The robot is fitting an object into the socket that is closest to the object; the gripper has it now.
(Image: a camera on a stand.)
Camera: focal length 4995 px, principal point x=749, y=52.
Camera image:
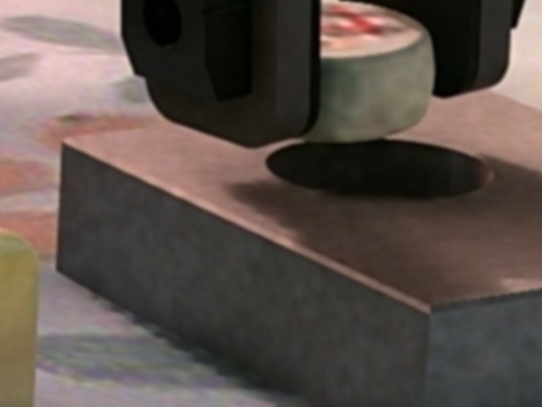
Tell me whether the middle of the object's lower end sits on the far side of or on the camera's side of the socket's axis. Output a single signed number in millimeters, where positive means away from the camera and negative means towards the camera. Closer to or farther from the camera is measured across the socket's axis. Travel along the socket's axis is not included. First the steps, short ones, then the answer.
Lower end at x=323, y=112, socket at x=379, y=168
Gap along the axis ≈ 3.9 mm
Pushed straight in, it lands at x=321, y=145
Its miss has a component of 19.4 px away from the camera
Scale that way ≈ 2.34 px/mm
Offset = 19.4 / 2.34 = 8.3 mm
So: 8.3
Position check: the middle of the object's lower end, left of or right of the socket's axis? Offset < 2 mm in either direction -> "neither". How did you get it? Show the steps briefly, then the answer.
Lower end at x=323, y=112, socket at x=379, y=168
Gap along the axis ≈ 3.9 mm
Pushed straight in, it lands at x=321, y=145
Its miss has a component of 59.1 px left
Scale that way ≈ 8.78 px/mm
Offset = 59.1 / 8.78 = 6.7 mm
So: Left
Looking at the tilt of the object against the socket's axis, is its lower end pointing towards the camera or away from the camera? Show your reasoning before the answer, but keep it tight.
If it were straight, the object would be seen about 75° from end-on
It's seen about 72° from end-on
Its top leans 75 - 72 = 3° towards the camera, so its lower end points away from the camera
So: Away
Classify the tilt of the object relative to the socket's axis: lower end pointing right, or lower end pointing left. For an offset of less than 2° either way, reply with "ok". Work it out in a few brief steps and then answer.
Lower end at x=323, y=112
10 mm back along its center line: x=326, y=29
If it were straight, that would be at x=328, y=27
The difference has a component of 2.0 px left
At about 8.79 px/mm, that's 2.0 / 8.79 = 0.2 mm
Its top leans asin(0.2 / 10) = 1° that way, so its lower end points right
So: ok
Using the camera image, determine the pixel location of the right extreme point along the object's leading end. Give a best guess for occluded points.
x=428, y=116
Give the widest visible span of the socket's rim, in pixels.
228
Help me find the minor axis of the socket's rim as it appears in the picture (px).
61
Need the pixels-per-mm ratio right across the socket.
8.8
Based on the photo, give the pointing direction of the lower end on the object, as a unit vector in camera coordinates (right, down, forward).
[-0.06, 0.95, 0.30]
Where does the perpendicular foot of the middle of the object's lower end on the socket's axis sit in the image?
x=381, y=134
